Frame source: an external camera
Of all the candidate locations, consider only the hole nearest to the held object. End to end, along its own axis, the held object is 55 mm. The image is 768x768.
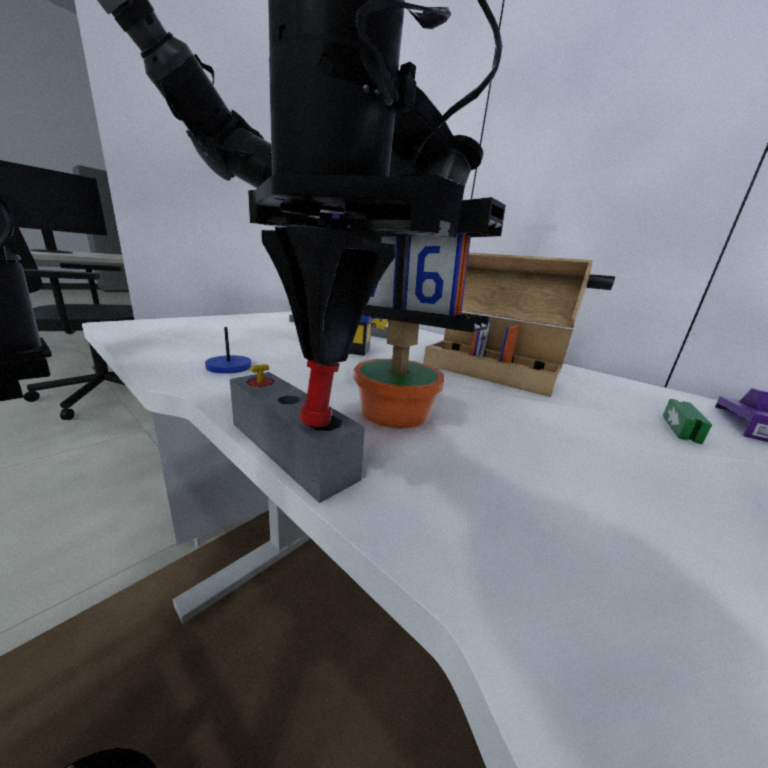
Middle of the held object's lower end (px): (315, 421)
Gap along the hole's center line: 3 mm
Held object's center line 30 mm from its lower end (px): (321, 377)

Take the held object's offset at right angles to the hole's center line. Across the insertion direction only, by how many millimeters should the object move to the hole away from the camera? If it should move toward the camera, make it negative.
+4 mm

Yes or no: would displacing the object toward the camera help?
No
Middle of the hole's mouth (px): (325, 422)
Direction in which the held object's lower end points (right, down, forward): [-0.19, 0.95, 0.26]
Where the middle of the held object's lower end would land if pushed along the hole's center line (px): (315, 425)
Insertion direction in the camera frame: [-0.09, 0.93, 0.35]
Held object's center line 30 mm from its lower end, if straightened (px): (315, 377)

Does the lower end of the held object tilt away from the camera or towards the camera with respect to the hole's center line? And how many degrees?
Towards, 4.2°

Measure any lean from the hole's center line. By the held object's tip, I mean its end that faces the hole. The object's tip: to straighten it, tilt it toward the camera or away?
Away, by 4.2°.

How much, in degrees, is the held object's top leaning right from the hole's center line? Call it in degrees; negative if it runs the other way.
7.1
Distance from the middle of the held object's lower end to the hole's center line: 8 mm
